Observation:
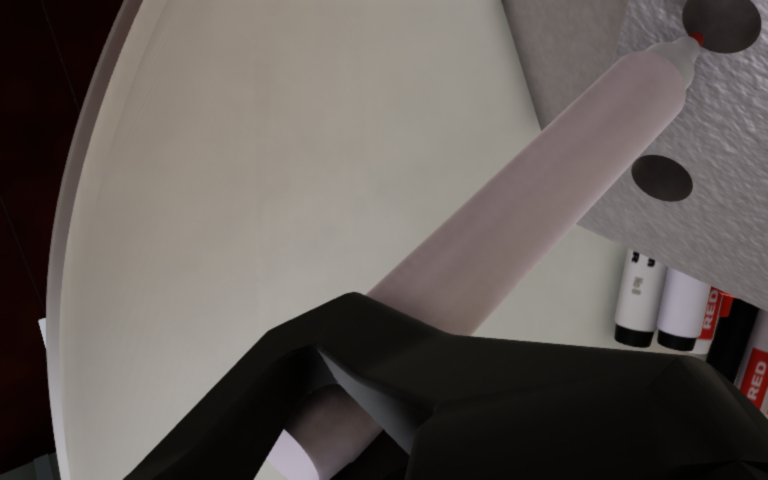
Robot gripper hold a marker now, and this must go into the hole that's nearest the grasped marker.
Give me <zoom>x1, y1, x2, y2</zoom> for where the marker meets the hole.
<zoom>448, 0, 768, 320</zoom>
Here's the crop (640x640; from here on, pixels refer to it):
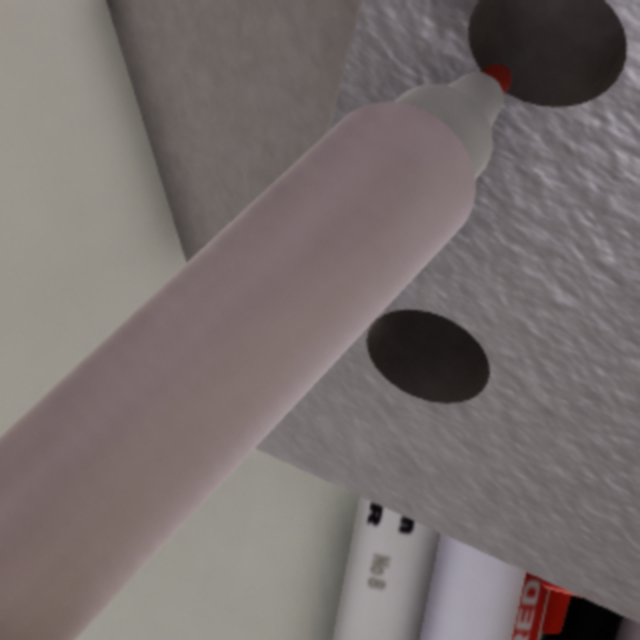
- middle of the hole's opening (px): (545, 42)
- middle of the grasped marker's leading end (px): (504, 70)
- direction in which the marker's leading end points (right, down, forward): [0.63, -0.55, 0.55]
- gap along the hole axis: 3.1 mm
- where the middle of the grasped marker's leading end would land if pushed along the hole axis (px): (515, 52)
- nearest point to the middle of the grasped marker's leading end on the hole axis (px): (534, 60)

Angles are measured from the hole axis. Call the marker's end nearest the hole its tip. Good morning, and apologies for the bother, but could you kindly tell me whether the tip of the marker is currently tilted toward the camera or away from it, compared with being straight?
Away

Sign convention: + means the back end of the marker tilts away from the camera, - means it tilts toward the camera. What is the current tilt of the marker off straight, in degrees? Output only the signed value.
-8

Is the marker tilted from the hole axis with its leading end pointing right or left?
right

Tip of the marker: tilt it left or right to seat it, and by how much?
Left by 8°

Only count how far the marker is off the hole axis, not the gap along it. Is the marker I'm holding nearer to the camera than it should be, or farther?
It's farther than it should be.

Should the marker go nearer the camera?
Yes
